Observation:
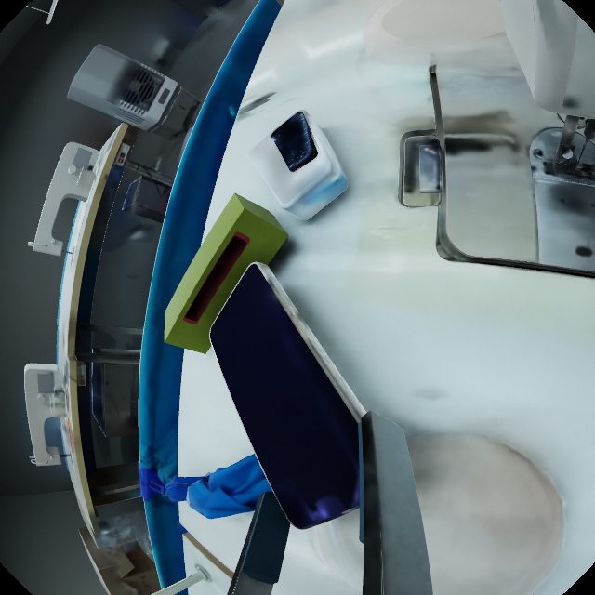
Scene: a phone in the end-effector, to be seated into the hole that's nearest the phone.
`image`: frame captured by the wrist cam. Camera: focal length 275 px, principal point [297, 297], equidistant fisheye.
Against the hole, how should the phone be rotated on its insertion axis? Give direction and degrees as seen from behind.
Clockwise 3°

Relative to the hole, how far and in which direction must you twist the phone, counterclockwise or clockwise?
Twist it 3° clockwise.

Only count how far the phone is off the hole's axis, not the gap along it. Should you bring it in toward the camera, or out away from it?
In toward the camera

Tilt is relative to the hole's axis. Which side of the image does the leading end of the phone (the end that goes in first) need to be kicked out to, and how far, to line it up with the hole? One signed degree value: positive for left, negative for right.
-6°

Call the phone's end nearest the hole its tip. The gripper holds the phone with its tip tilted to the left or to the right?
The tip is tilted to the left.

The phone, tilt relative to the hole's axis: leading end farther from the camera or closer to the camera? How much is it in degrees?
8 degrees closer

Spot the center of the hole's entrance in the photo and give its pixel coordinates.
[213, 282]

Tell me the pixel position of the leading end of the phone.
[233, 298]

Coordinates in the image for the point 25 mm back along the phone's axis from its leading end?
[244, 322]

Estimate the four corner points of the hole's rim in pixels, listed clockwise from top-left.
[234, 235], [248, 242], [197, 322], [184, 317]

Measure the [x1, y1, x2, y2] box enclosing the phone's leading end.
[208, 261, 261, 330]

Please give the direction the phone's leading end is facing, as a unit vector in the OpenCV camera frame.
[-0.45, -0.65, 0.61]

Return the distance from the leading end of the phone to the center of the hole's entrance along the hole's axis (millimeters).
8.1

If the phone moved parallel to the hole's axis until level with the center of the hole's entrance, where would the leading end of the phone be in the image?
[231, 292]
